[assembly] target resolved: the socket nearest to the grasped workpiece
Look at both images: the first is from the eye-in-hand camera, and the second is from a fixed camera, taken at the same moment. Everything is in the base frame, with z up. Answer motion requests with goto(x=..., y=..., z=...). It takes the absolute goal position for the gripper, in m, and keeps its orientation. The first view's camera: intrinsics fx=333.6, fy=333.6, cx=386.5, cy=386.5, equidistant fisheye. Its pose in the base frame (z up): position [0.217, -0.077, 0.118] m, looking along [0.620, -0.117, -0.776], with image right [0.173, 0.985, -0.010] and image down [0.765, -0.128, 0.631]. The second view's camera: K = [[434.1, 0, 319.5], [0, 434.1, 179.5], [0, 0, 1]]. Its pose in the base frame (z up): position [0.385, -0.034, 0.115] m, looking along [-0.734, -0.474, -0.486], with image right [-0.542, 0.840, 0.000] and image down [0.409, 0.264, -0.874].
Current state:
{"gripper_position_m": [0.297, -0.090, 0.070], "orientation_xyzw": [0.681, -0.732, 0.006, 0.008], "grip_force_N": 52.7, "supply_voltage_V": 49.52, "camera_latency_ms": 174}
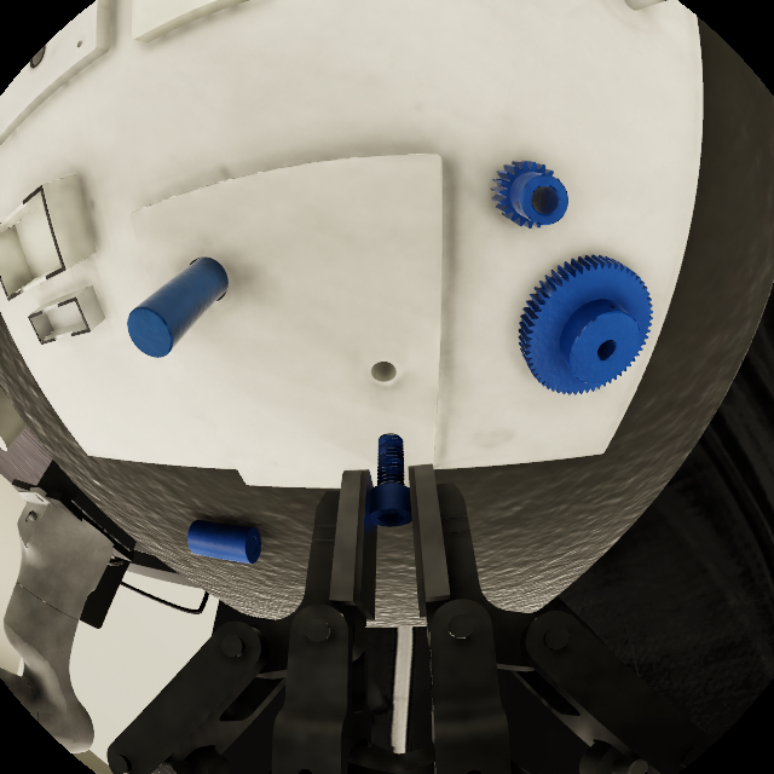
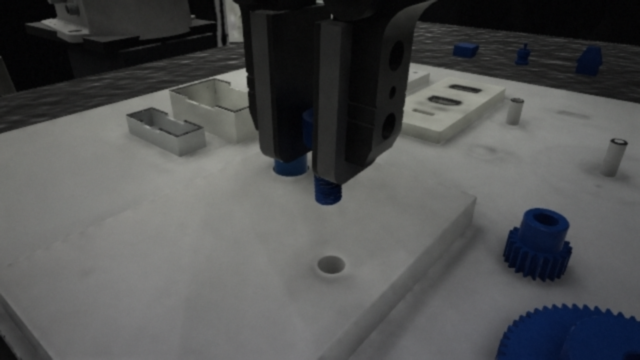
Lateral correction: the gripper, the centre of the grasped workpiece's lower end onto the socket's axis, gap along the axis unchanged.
goto(x=0.292, y=-0.092, z=0.070)

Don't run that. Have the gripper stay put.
goto(x=0.297, y=-0.090, z=0.070)
